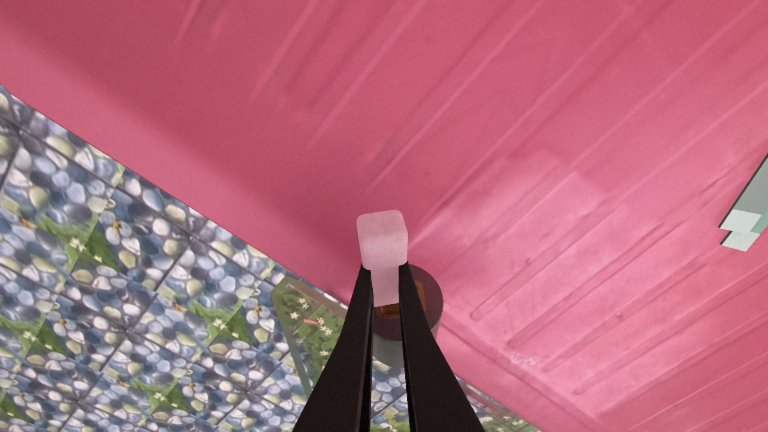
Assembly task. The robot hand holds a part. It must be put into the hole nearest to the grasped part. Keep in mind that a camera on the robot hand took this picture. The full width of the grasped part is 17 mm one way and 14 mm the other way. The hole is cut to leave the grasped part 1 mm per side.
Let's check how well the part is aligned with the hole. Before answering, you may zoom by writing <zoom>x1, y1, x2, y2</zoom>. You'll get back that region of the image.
<zoom>290, 180, 460, 350</zoom>
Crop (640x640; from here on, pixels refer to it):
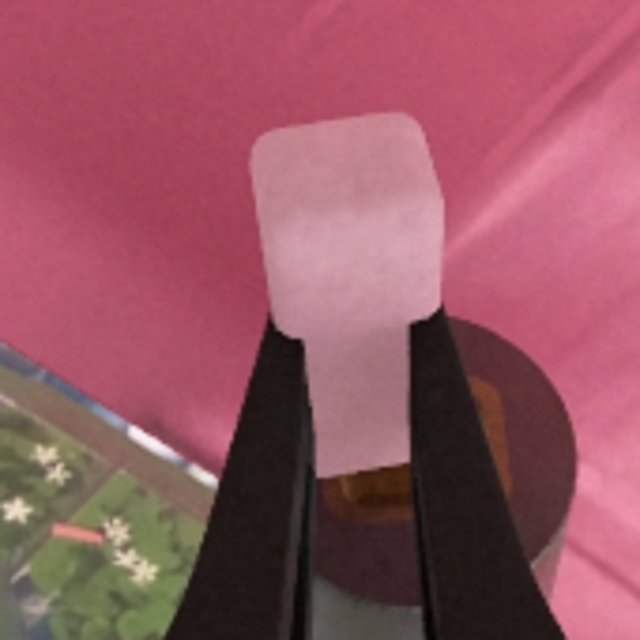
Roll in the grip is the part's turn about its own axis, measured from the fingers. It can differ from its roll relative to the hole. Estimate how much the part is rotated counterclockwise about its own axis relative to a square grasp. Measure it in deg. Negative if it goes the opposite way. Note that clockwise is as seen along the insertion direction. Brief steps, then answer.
Across its leading end, its midline runs from (295, 437) to (423, 414)
Square in the fingers, that would run from (294, 427) to (424, 424)
So it's rolled about 9° counterclockwise
=> +9
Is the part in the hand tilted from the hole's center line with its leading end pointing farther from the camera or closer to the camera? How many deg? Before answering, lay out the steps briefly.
If it were straight, the part would be seen about 28° from end-on
It's seen about 28° from end-on
Its tail end leans 28 - 28 = 0°
=> 0°
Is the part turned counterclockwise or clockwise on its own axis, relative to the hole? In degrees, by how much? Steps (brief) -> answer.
Across its leading end, its midline runs from (295, 437) to (423, 414)
Matched to the hole, that would run from (294, 427) to (424, 423)
So it's rolled about 9° counterclockwise
=> Counterclockwise, 9°
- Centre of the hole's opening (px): (414, 446)
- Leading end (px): (359, 425)
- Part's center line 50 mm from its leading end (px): (343, 162)
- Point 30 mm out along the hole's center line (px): (414, 314)
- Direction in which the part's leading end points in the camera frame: [0.03, 0.67, 0.74]
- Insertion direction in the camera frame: [0.04, 0.67, 0.74]
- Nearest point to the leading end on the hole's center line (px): (414, 419)
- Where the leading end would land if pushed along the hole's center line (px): (361, 452)
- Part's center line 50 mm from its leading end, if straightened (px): (341, 159)
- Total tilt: 0°
